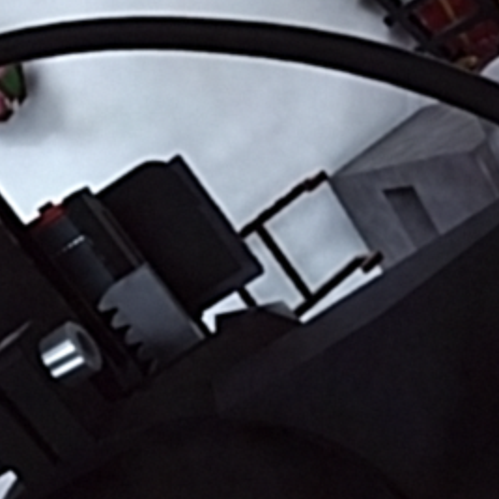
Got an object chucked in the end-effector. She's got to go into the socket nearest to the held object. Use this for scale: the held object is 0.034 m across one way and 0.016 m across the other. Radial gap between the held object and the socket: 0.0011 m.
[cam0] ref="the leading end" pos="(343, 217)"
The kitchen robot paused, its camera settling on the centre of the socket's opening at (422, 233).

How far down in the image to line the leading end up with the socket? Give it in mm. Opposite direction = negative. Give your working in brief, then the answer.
Leading end at (343, 217), socket at (422, 233)
Gap along the axis ≈ 19.6 mm
Pushed straight in, it lands at (388, 183)
Its miss has a component of 60.8 px up in the image
Scale that way ≈ 3.04 px/mm
Offset = 60.8 / 3.04 = 20.0 mm
So: 20.0

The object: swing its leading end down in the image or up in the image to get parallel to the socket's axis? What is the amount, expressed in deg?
down, 2 deg

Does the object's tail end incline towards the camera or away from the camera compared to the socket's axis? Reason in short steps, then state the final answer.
If it were straight, the object would be seen about 67° from end-on
It's seen about 63° from end-on
Its tail end leans 67 - 63 = 4° towards the camera, so its leading end points away from the camera
So: towards

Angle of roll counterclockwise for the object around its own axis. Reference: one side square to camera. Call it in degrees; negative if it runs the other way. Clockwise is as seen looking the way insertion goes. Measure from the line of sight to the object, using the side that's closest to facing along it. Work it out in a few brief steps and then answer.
Across its leading end, its midline runs from (313, 174) to (372, 260)
Square to the camera, that would run from (310, 177) to (377, 258)
So it's rolled about 11° clockwise
So: -11

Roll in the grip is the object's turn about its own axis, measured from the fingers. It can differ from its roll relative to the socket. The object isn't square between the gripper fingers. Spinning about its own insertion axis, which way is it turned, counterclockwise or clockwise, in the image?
counterclockwise

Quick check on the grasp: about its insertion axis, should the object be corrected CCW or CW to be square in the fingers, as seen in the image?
CW
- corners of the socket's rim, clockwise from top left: (381, 189), (412, 185), (466, 279), (432, 275)
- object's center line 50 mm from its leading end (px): (226, 313)
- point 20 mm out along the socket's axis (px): (378, 269)
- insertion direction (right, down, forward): [0.78, -0.59, 0.19]
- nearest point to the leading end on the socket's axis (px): (379, 268)
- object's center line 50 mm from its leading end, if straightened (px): (221, 311)
